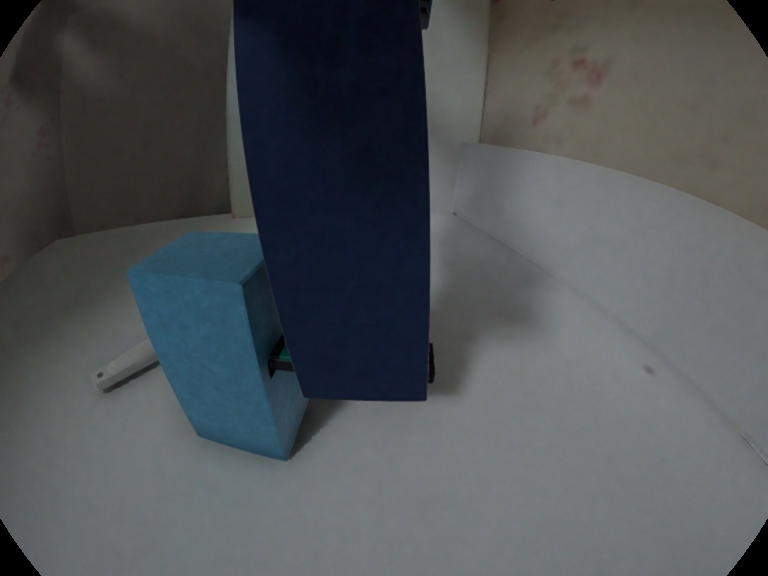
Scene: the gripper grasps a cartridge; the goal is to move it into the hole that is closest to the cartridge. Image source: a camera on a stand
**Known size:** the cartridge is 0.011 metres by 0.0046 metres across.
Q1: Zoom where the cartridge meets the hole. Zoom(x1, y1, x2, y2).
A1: zoom(220, 300, 320, 400)
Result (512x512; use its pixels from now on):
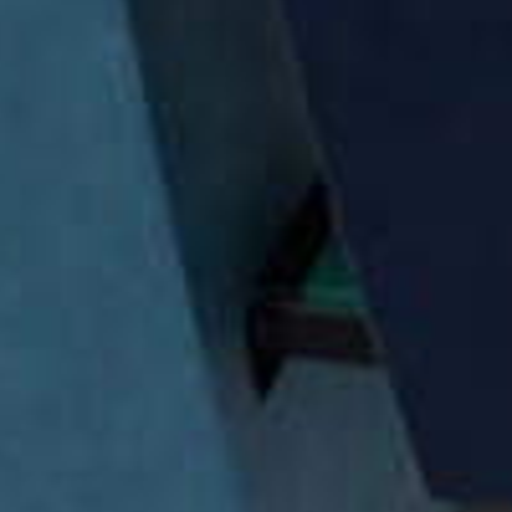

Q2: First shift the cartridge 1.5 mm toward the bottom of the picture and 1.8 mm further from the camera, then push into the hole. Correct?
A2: Not yet. Swing the cartridge's tail end 2° toward the bottom of the picture, pivoting on its leading end. Twist it 2° anticlockwise, as seen from its tail end. Then make that move, and slide it straight in.

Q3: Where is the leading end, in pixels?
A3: (291, 254)

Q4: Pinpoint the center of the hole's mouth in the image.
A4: (294, 285)

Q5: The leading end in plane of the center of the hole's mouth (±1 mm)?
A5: yes

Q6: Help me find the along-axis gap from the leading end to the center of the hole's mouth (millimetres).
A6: 0.3 mm

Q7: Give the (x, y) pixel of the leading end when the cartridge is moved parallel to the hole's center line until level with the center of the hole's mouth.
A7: (286, 253)

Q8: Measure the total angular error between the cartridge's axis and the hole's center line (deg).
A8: 2°
